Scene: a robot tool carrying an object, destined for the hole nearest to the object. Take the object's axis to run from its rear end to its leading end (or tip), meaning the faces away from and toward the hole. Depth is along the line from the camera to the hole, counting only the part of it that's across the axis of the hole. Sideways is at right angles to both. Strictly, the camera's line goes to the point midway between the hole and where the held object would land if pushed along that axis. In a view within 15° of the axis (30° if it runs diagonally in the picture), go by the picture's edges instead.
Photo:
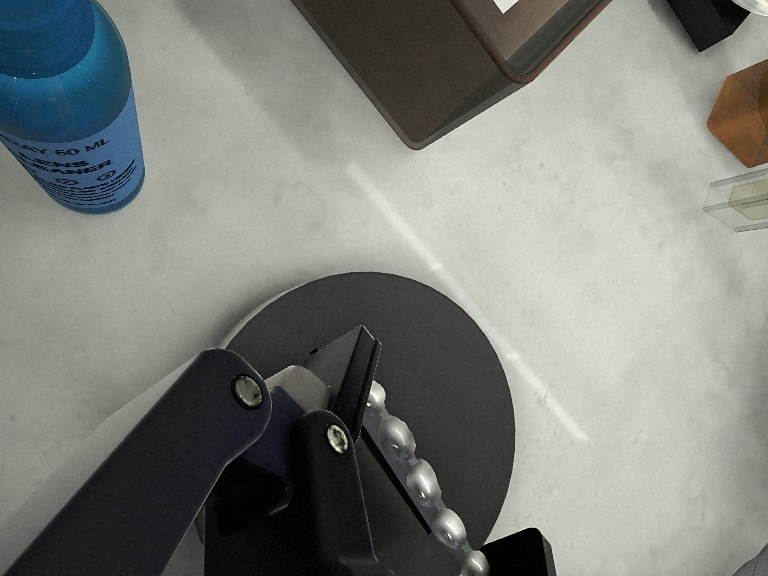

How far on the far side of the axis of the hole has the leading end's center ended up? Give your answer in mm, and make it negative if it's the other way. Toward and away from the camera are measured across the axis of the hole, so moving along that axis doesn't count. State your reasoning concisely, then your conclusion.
Leading end at (382, 448), hole at (373, 444)
Gap along the axis ≈ 7.9 mm
Pushed straight in, it lands at (373, 443)
Its miss has a component of 0.8 px to the near side
Scale that way ≈ 2.71 px/mm
Offset = 0.8 / 2.71 = 0.3 mm
So: -0.3

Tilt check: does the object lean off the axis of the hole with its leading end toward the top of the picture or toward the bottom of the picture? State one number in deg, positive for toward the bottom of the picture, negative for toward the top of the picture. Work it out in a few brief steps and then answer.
Leading end at (382, 448)
30 mm back along its center line: (420, 478)
If it were straight, that would be at (425, 472)
The difference has a component of 8.0 px toward the bottom of the picture
At about 3.9 px/mm, that's 8.0 / 3.9 = 2.1 mm
Its rear end leans asin(2.1 / 30) = 4° that way, so its leading end points toward the top of the picture
So: -4

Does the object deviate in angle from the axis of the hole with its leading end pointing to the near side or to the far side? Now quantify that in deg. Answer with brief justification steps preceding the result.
If it were straight, the object would be seen about 26° from end-on
It's seen about 25° from end-on
Its rear end leans 26 - 25 = 1° to the near side, so its leading end points to the far side
So: far side, 1°

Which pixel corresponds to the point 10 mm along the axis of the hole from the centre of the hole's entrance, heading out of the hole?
(385, 451)
